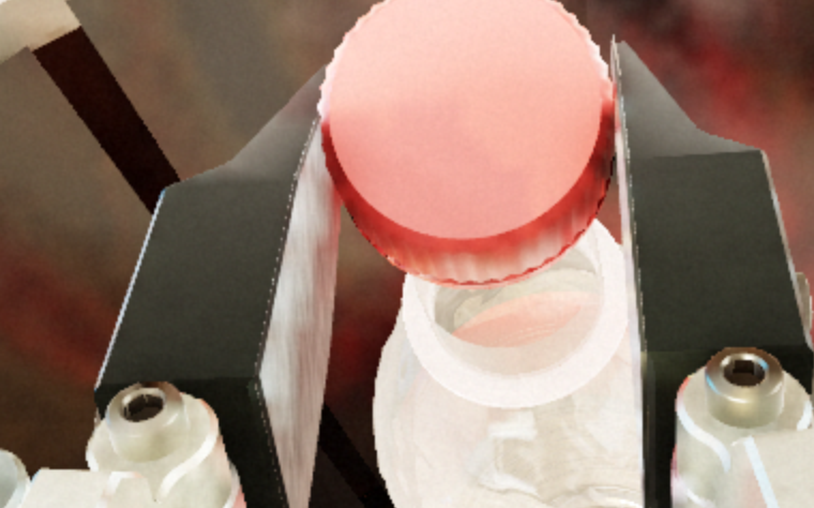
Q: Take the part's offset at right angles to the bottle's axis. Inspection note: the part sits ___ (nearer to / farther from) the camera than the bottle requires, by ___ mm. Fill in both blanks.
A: Nearer to, 3.8 mm
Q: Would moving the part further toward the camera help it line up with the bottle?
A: No
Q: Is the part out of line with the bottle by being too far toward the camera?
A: Yes
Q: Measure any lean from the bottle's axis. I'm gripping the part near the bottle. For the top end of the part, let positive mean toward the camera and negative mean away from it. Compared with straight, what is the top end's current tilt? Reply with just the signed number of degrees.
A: 15
